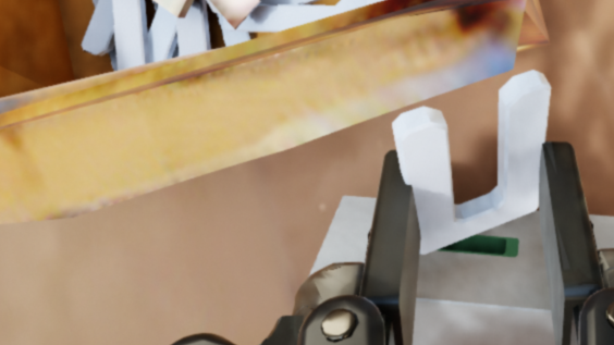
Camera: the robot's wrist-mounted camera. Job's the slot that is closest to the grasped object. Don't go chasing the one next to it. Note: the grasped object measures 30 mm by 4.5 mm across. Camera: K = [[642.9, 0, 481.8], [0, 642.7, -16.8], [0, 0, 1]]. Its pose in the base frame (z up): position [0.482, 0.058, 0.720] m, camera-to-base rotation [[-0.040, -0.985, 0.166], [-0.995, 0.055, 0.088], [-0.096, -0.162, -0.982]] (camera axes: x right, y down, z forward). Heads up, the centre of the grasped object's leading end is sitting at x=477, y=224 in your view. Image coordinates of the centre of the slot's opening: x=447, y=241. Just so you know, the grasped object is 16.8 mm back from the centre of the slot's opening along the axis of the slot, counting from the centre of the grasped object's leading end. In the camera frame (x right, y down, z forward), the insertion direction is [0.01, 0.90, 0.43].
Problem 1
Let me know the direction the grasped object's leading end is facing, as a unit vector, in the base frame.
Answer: [-0.59, 0.09, -0.80]
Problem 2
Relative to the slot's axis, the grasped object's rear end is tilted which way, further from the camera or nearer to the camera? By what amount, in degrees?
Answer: nearer, 18.9 deg
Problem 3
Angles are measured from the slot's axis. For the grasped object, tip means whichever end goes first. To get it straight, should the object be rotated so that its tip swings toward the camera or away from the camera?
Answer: Toward the camera
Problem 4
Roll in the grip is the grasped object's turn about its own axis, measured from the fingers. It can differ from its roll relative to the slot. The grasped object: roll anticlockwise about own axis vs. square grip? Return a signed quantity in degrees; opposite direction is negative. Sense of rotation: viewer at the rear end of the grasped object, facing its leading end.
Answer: 20.6
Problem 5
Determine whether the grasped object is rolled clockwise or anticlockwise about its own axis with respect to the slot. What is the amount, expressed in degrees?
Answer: anticlockwise, 28.1 deg
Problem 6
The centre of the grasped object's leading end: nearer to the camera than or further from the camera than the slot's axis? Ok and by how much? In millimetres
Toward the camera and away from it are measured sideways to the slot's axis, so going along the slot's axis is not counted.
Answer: nearer, 10.9 mm
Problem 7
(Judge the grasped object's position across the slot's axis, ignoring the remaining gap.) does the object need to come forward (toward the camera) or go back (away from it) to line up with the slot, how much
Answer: back, 10.9 mm
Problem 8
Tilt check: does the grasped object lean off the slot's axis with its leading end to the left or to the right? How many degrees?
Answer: right, 1.2 deg
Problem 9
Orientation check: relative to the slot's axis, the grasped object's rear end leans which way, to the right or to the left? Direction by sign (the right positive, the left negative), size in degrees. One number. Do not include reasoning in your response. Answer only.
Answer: -1.2
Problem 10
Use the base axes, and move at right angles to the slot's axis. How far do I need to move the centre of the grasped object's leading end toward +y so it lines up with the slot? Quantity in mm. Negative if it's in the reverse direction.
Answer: 8.7
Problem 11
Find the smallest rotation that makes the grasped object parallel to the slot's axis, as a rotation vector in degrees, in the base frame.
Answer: [1, 19, 2]
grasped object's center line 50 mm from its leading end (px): x=473, y=98
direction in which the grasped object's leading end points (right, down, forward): [0.01, 0.72, 0.70]
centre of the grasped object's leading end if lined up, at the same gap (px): x=445, y=192
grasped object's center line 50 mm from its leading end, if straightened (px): x=474, y=40
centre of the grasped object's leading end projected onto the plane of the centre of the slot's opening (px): x=478, y=275
